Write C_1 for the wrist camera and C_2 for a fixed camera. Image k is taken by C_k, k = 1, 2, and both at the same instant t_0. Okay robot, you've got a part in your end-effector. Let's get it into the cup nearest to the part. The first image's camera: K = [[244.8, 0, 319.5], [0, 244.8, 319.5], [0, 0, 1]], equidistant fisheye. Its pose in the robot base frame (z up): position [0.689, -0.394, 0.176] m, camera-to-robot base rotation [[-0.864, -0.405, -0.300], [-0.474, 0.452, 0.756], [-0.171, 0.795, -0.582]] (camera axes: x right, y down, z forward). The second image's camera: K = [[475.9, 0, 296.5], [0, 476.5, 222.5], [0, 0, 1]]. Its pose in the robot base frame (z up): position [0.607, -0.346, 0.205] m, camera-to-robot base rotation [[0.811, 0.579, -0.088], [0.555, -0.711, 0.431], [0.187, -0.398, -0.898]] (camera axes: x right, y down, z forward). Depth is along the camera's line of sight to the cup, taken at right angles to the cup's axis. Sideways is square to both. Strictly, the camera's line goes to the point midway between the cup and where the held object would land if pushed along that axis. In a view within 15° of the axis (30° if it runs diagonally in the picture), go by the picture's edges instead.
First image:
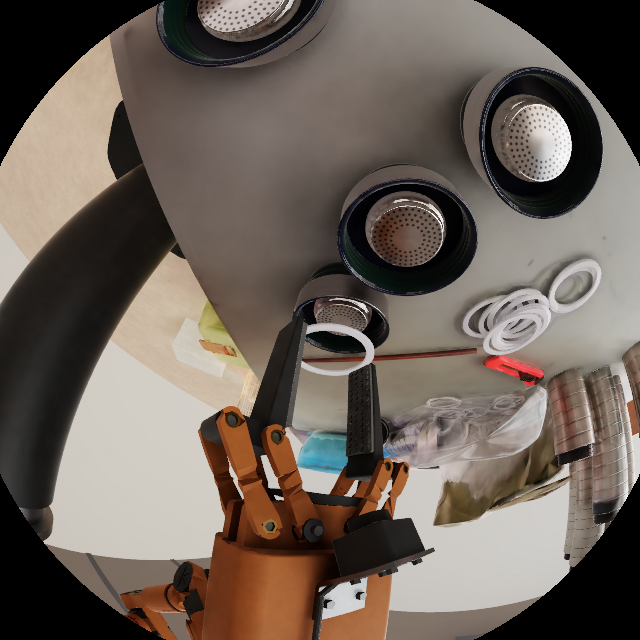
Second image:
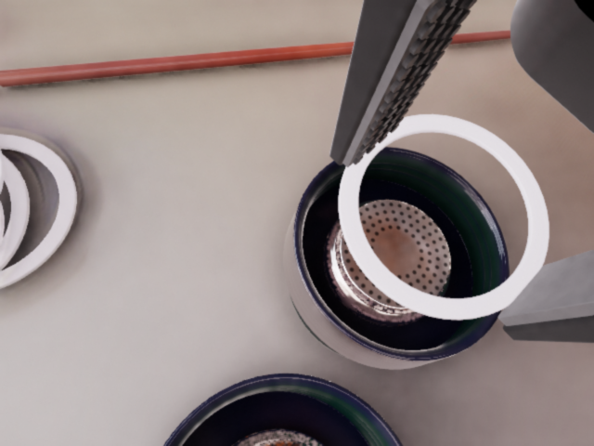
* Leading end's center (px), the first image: (330, 351)
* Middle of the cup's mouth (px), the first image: (340, 329)
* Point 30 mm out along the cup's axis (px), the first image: (333, 368)
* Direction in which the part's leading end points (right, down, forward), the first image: [0.10, -0.74, 0.66]
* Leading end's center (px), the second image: (443, 211)
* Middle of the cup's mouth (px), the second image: (405, 243)
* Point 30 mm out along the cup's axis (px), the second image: (453, 199)
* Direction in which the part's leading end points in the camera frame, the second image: [-0.11, 0.32, 0.94]
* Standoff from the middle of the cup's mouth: 16.1 mm
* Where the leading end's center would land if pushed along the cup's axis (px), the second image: (419, 233)
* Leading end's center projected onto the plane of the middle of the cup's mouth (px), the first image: (333, 332)

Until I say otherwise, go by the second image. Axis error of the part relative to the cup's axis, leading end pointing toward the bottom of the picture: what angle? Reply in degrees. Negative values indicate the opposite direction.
-1

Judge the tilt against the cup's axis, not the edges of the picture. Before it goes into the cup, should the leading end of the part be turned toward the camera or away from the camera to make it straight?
toward

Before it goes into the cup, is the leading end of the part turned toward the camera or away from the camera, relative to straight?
away

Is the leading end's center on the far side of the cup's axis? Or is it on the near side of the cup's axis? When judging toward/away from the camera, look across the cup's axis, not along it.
Far side

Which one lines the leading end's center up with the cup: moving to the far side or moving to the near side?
Near side

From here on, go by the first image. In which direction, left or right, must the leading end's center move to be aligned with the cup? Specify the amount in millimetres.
Right, 4.2 mm

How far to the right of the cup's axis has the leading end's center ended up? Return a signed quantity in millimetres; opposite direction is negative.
-4.2
